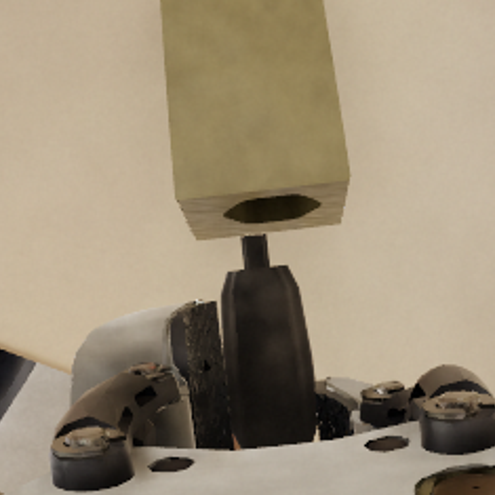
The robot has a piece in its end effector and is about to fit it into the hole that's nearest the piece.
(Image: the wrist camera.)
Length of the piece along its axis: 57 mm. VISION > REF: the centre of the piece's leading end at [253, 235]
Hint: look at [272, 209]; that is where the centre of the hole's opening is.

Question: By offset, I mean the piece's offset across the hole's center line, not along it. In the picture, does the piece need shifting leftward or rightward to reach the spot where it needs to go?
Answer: It needs shifting rightward.
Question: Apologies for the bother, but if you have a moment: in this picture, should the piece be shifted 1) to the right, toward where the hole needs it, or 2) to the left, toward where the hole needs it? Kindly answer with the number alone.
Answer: 1
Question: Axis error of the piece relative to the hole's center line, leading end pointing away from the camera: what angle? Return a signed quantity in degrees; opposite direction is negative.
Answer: -12
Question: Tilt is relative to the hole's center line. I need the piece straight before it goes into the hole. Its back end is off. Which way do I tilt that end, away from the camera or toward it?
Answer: Toward the camera.
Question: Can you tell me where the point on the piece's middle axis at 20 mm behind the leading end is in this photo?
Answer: [264, 328]
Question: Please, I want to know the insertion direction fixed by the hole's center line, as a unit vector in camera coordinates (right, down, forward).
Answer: [-0.11, -0.95, 0.29]
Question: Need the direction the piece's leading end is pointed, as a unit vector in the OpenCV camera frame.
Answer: [-0.11, -0.99, 0.08]
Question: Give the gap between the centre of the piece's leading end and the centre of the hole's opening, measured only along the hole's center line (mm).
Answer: 4.7
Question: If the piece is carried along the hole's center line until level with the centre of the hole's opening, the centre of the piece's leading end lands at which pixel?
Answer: [251, 214]
